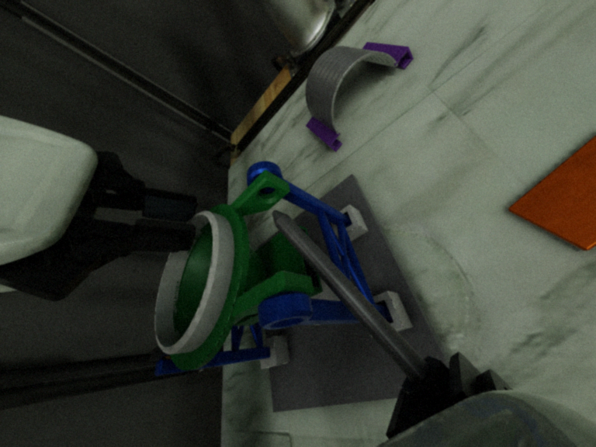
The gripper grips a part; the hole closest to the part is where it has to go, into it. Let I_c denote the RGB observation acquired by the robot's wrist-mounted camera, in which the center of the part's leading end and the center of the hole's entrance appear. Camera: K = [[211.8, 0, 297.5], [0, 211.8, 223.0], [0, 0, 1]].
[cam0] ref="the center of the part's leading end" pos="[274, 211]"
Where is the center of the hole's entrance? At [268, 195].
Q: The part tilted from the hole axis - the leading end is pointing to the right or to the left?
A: left
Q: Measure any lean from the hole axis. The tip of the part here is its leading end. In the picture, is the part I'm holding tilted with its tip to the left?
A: Yes
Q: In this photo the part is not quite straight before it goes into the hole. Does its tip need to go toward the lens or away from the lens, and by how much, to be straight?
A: Away from the lens, 5.4°
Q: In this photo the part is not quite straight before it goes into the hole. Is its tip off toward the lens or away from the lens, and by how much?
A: Toward the lens, 5.4°
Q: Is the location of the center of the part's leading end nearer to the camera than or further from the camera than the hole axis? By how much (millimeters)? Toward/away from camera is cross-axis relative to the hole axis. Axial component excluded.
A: further, 5.1 mm
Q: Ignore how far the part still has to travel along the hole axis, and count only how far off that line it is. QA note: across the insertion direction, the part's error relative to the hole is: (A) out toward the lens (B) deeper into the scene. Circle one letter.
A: B
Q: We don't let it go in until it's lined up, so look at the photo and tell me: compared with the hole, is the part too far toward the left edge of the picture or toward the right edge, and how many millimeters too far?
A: Toward the right edge, 2.4 mm
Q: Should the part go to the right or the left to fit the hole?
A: It should go to the left.
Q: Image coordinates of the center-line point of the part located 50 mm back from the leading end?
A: [320, 263]
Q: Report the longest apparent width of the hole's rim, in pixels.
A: 22 px
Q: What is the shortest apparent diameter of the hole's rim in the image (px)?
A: 15 px
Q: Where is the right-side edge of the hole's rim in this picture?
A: [279, 193]
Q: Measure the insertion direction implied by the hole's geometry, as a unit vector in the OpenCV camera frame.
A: [-0.19, -0.80, 0.56]
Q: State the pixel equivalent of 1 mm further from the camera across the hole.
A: 0.9
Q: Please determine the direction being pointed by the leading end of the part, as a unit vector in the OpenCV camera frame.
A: [-0.64, -0.68, 0.37]
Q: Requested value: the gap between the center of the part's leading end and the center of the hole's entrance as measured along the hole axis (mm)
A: 12.1 mm
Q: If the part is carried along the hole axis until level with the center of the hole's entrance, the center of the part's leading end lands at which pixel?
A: [272, 199]
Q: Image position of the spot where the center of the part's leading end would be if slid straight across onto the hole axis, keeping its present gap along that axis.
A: [270, 208]
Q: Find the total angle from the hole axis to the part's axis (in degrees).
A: 28.8 deg
